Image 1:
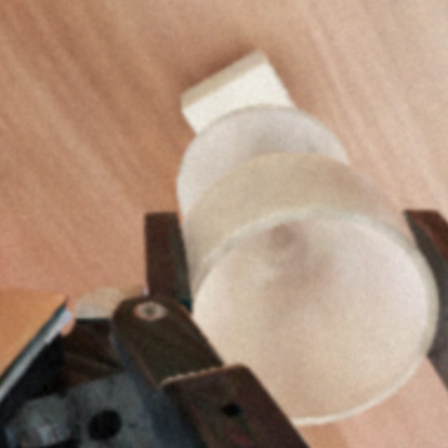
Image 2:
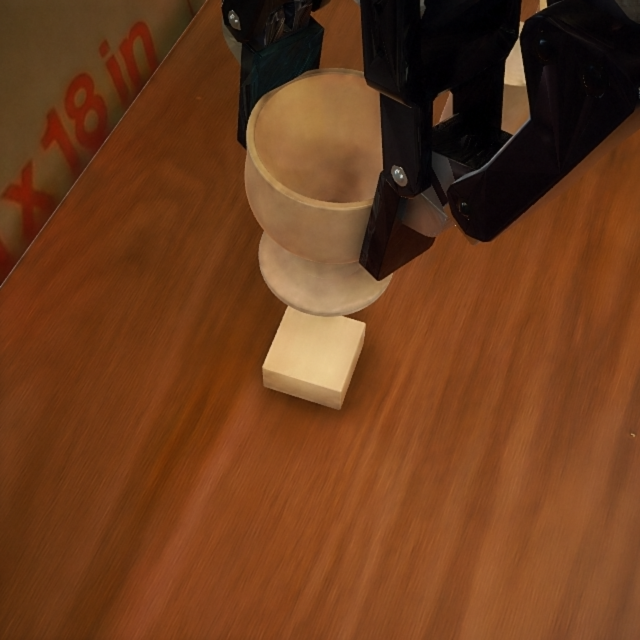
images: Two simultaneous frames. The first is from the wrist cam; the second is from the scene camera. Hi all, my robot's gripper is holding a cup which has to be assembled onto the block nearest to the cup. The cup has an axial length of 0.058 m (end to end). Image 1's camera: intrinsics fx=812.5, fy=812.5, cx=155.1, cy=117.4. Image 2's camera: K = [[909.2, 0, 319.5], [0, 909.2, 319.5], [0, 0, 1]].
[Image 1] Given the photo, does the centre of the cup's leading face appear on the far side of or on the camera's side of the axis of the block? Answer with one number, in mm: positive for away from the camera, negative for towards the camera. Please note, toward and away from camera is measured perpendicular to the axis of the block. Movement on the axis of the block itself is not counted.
-5
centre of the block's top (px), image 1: x=247, y=125
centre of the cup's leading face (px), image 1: x=262, y=181
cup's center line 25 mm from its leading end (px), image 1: x=279, y=232
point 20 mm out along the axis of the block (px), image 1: x=254, y=153
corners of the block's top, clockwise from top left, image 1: x=179, y=111, x=265, y=61, x=313, y=140, x=229, y=186
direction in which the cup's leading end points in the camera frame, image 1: [-0.03, -0.37, 0.93]
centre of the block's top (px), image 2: x=314, y=344
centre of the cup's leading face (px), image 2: x=326, y=259
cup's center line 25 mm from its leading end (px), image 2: x=331, y=211
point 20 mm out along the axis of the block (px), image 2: x=316, y=315
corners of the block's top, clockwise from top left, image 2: x=289, y=298, x=367, y=322, x=342, y=392, x=260, y=367
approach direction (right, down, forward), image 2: [-0.03, 0.51, 0.86]
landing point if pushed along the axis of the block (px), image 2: x=321, y=334
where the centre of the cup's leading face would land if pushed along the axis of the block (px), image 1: x=242, y=112
